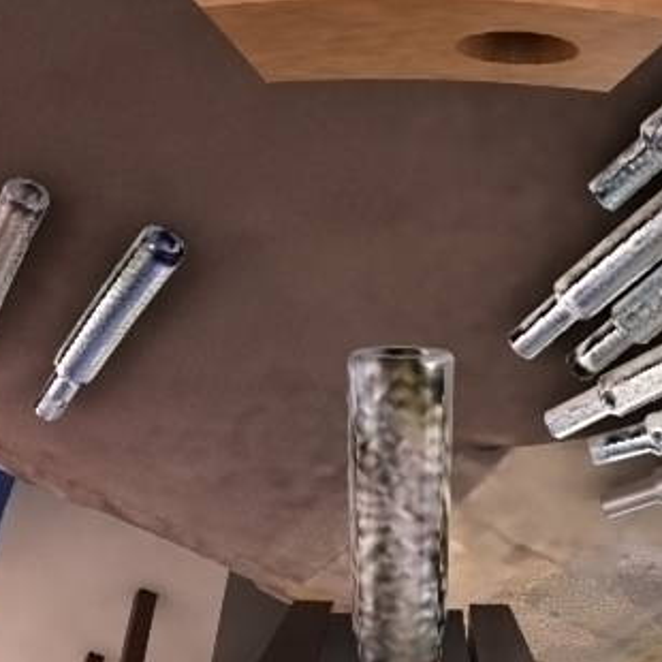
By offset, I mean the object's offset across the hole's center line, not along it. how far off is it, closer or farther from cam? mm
farther, 2.7 mm
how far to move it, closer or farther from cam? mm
closer, 2.7 mm
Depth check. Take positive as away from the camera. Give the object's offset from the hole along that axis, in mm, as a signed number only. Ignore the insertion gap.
+2.7
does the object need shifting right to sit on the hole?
yes
